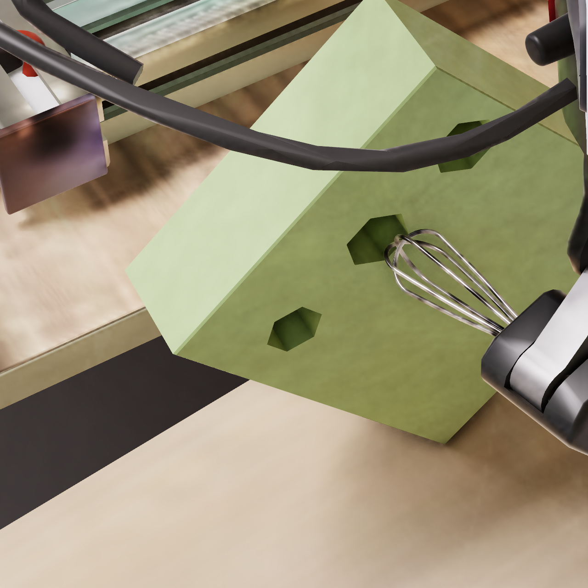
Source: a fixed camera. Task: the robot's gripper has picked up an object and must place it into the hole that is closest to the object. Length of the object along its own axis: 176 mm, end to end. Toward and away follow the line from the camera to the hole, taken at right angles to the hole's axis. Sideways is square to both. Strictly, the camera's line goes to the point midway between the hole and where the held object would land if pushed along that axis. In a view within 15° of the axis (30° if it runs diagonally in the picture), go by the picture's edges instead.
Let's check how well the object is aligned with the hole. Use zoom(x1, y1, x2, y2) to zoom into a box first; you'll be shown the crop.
zoom(288, 180, 588, 480)
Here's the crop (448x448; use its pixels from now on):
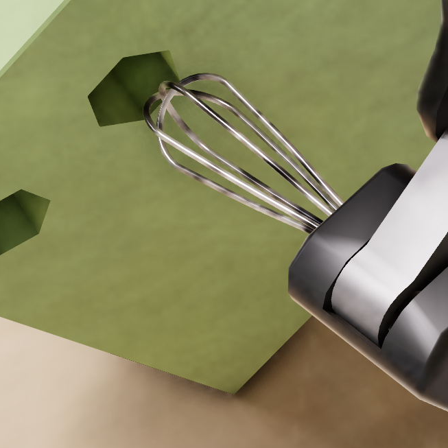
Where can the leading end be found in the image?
(158, 92)
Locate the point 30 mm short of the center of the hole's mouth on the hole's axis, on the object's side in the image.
(211, 201)
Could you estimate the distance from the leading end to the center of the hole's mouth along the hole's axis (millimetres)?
4.9
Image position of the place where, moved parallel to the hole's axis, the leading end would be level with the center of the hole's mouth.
(146, 75)
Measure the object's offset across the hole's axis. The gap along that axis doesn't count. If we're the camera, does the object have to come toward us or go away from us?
away from us
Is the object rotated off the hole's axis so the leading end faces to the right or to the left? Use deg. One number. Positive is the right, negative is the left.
-15
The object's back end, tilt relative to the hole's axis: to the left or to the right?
Right
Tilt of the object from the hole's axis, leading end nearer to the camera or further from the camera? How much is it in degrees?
1° further
